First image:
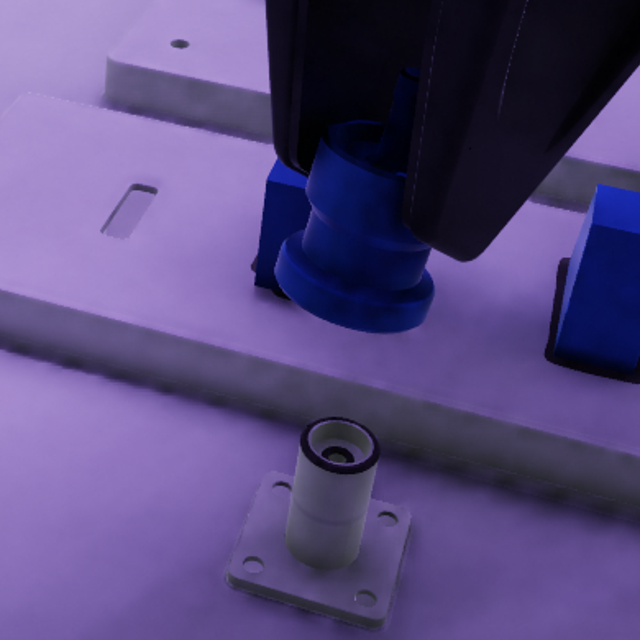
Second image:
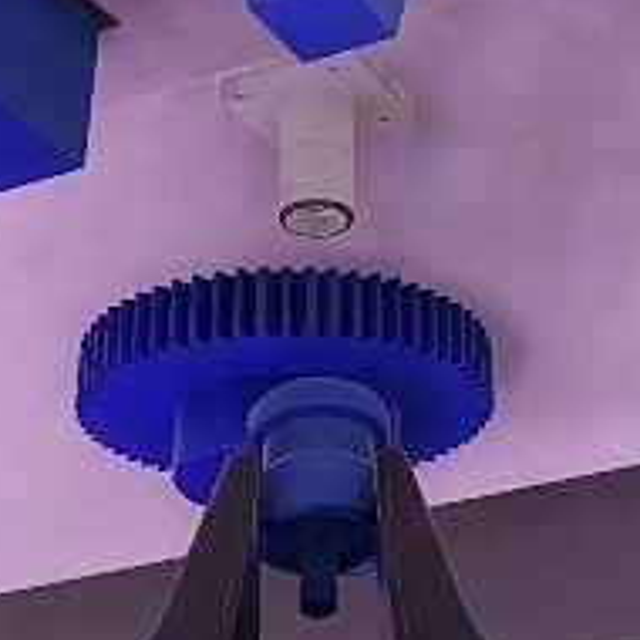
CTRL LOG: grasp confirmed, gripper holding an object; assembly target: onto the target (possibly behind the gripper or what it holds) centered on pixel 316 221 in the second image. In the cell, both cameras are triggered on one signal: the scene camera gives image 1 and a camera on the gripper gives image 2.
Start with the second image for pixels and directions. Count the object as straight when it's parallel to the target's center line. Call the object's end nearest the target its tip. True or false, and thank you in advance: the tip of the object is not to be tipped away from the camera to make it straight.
True

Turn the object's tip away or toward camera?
toward

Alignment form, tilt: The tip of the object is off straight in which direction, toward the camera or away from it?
The tip is off straight by 13° away from the camera.

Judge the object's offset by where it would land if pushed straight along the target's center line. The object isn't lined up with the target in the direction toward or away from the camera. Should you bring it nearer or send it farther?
Nearer

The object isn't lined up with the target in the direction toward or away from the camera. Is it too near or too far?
Too far
